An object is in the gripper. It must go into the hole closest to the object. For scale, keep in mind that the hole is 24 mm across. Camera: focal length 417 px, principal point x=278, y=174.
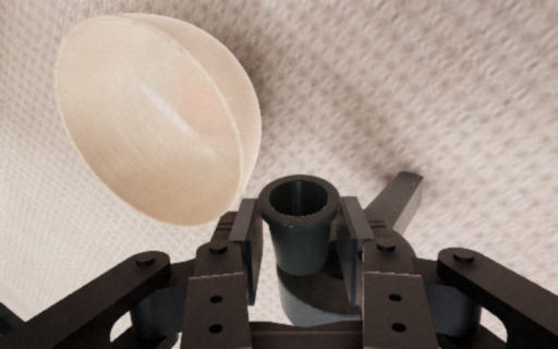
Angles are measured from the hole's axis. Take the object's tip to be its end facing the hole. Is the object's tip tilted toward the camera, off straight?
No.
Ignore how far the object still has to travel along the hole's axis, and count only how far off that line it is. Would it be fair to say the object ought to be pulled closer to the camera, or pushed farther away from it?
pushed
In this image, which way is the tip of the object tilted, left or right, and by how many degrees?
Left, 1.6 degrees
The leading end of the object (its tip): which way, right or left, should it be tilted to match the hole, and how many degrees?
Right, 1.6°
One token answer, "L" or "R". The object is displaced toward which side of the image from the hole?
L
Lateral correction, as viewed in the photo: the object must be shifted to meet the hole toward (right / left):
Right
